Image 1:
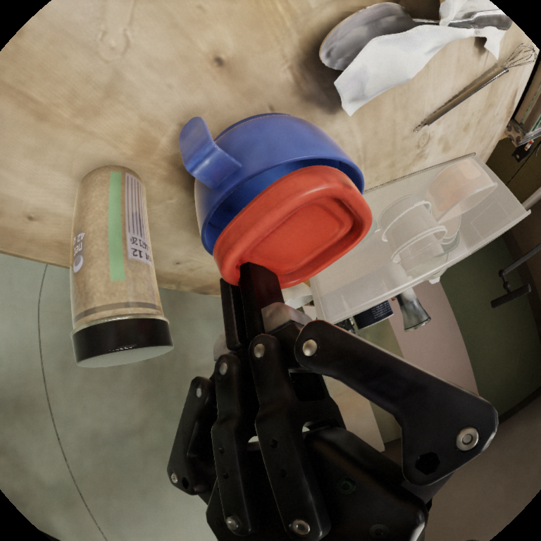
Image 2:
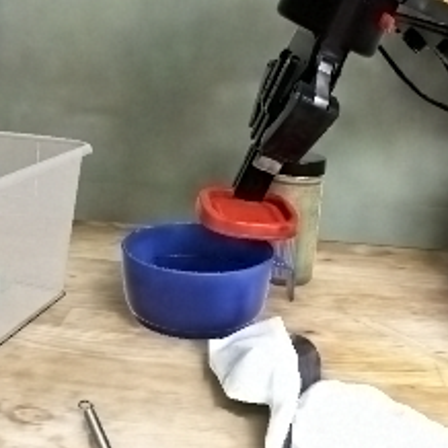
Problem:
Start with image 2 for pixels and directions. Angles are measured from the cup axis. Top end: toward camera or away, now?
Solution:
toward
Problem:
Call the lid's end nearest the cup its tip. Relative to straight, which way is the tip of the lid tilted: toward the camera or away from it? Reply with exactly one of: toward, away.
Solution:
away
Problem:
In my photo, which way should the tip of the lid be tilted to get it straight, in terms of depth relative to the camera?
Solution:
Toward the camera
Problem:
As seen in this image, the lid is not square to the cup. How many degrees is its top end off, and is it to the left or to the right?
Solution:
5 degrees, to the right
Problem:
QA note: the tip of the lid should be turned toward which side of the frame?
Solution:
Right
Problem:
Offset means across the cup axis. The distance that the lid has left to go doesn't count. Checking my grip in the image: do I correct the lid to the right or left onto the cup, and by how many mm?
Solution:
Left, 31 mm
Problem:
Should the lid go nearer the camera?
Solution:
No
